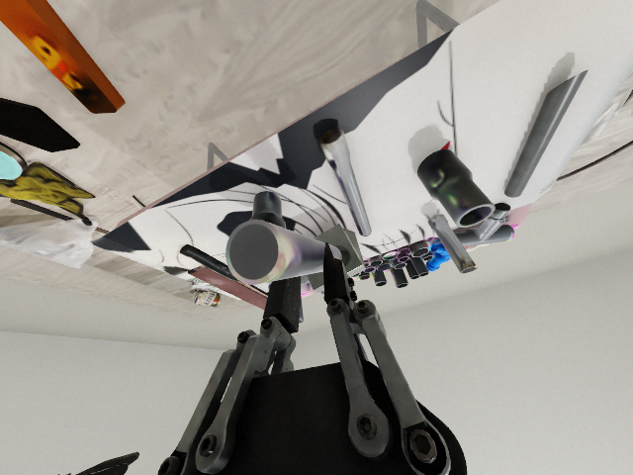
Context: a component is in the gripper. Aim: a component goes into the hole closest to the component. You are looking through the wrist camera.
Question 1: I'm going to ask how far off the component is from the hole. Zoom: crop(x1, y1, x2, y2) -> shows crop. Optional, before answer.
crop(270, 200, 370, 300)
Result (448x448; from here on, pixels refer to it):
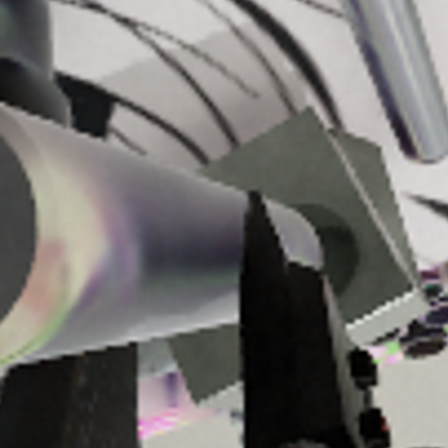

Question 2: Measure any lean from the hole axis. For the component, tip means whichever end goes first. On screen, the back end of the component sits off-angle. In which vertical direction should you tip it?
Up

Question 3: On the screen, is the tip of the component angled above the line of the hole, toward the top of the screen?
Yes

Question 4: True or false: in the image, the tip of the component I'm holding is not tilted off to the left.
False

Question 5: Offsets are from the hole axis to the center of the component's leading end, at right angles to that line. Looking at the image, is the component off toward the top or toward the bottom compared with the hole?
It's off toward the bottom of the image.

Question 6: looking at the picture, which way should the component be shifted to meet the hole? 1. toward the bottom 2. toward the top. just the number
2

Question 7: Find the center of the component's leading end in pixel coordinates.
(267, 258)

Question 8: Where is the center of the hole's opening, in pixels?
(305, 256)

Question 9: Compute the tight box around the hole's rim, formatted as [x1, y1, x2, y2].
[254, 204, 357, 309]

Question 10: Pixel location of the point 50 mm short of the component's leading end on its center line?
(209, 254)

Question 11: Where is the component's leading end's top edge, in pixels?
(264, 203)

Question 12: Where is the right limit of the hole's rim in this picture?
(358, 252)

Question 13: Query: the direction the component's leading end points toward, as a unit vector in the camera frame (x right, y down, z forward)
[0.27, 0.11, 0.96]

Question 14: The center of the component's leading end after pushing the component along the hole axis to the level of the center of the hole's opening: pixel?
(312, 287)

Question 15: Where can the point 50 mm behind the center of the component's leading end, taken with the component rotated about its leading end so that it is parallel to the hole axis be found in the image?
(197, 214)

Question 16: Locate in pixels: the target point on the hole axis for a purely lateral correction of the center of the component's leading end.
(259, 221)
